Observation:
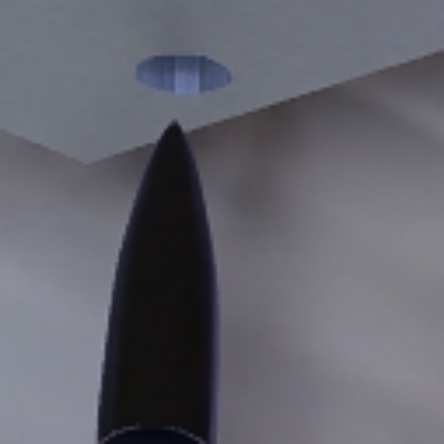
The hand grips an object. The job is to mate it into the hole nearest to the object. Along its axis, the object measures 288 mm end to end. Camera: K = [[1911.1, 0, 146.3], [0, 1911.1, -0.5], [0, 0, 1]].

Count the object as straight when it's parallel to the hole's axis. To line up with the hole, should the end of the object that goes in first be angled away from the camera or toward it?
toward

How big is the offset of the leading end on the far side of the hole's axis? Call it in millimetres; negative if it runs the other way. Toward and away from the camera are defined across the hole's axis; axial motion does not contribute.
-0.2

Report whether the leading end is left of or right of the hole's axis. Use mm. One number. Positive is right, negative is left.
-0.4
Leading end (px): [175, 122]
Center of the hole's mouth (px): [182, 74]
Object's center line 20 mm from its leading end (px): [164, 301]
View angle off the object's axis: 44 degrees
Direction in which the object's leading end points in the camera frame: [0.05, -0.65, 0.76]
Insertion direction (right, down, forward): [0.05, -0.90, 0.44]
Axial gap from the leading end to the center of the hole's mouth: 4.6 mm
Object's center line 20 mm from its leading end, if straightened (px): [163, 349]
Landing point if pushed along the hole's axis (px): [177, 73]
